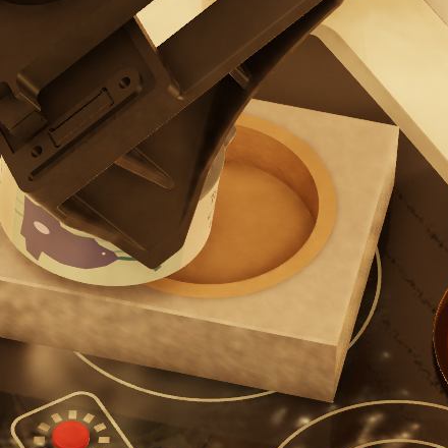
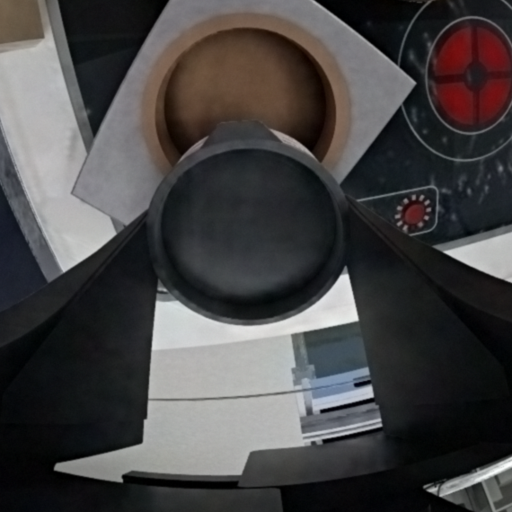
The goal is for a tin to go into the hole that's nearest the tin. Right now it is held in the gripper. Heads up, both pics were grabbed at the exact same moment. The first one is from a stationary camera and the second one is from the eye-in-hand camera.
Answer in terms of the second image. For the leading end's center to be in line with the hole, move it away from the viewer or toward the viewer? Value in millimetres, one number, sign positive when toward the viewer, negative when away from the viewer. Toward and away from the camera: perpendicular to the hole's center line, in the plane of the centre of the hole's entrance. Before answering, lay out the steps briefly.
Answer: The second image: leading end at [248, 210], hole at [245, 119]
The first image: leading end at [104, 208], hole at [208, 200]
Let g be the gap along the axis, d the offset away from the second image's camera, and s the offset to the right in the second image
s ≈ -0.6 mm
In the second image it looks 34.4 mm out along the axis: 0.23 g + 0.97 d + 0.01 s = 34.4
In the first image it looks -3.1 mm out along the axis: 0.68 g - 0.28 d - 0.68 s = -3.1
Solving: g = 8.6 mm, d = 33.4 mm
=> +33.4

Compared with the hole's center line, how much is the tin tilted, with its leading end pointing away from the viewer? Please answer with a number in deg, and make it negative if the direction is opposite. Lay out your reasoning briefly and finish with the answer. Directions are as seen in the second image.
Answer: If it were straight, the tin would be seen about 28° from end-on
It's seen about 21° from end-on
Its back end leans 28 - 21 = 7° toward the viewer, so its leading end points away from the viewer
=> +7
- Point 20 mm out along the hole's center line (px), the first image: [208, 155]
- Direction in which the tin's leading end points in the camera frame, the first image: [-0.17, 0.67, 0.73]
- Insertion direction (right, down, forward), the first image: [-0.06, 0.63, 0.77]
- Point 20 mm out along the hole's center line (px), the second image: [246, 134]
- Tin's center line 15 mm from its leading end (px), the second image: [248, 226]
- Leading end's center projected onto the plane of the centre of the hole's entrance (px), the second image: [247, 200]
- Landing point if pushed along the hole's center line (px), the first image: [105, 228]

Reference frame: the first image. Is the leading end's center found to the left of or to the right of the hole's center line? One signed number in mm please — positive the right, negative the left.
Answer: -31.4

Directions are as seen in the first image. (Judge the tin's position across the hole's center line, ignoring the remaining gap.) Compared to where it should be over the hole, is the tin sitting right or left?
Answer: left
